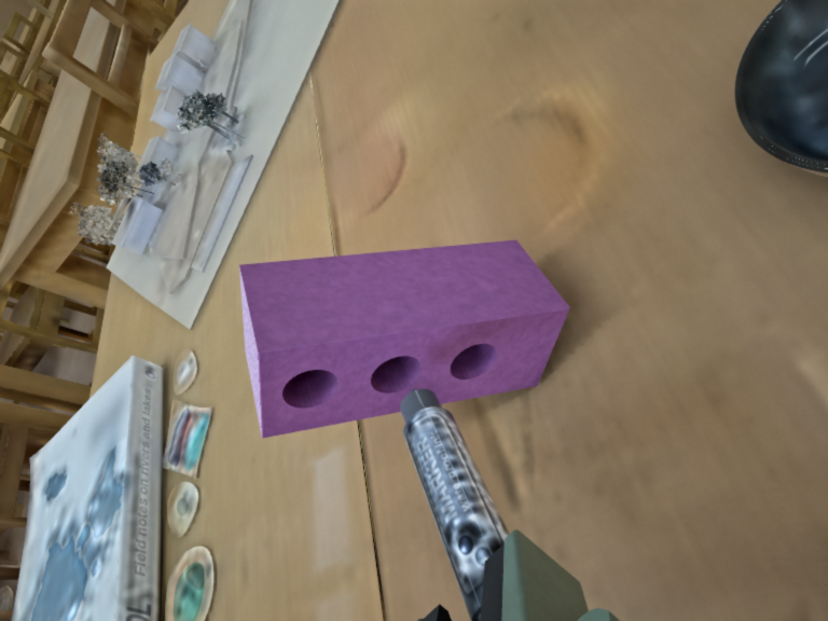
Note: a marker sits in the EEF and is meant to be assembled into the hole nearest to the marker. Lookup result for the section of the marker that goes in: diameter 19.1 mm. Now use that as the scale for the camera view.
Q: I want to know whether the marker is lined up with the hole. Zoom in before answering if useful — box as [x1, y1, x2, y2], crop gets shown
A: [250, 250, 550, 550]
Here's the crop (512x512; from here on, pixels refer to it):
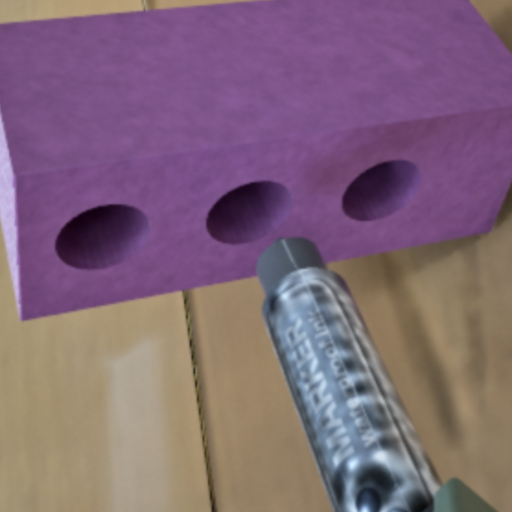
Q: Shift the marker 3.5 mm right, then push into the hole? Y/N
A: No. That move goes the wrong way. Tilt the marker's tail end 9° away from the camera, pivoting on its leading end. Move the marker 3.5 mm left. Then push it straight in.
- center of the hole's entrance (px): (250, 213)
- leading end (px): (278, 240)
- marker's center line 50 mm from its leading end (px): (353, 417)
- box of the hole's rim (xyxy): [206, 181, 292, 244]
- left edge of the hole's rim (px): (207, 232)
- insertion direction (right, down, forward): [-0.33, -0.65, 0.68]
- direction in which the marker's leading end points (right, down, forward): [-0.28, -0.55, 0.79]
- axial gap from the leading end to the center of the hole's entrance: 10.2 mm
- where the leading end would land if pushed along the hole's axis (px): (264, 207)
